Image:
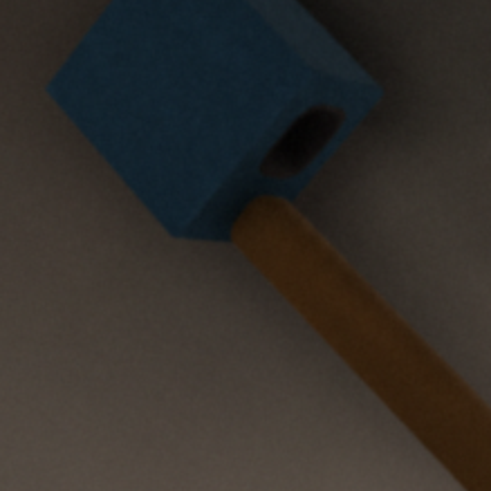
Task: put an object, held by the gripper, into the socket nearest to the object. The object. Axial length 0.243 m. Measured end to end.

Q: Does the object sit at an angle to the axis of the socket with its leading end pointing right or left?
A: Left

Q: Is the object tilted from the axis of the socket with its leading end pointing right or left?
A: Left

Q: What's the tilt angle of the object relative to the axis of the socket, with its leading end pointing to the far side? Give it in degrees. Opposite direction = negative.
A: 5

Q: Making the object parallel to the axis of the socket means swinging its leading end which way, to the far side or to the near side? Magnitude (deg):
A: Near side, 5°

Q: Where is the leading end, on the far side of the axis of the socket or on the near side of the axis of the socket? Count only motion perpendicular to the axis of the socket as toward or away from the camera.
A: Far side

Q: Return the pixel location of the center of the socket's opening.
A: (302, 142)

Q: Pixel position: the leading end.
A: (255, 216)

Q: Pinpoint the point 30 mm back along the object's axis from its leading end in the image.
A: (435, 403)

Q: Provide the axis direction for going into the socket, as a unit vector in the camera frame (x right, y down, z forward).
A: [-0.62, -0.71, 0.34]

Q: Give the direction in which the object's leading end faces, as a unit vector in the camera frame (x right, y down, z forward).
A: [-0.62, -0.66, 0.43]

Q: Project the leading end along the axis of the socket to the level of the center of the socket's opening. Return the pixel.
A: (247, 207)

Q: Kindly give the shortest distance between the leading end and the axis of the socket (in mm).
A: 10 mm
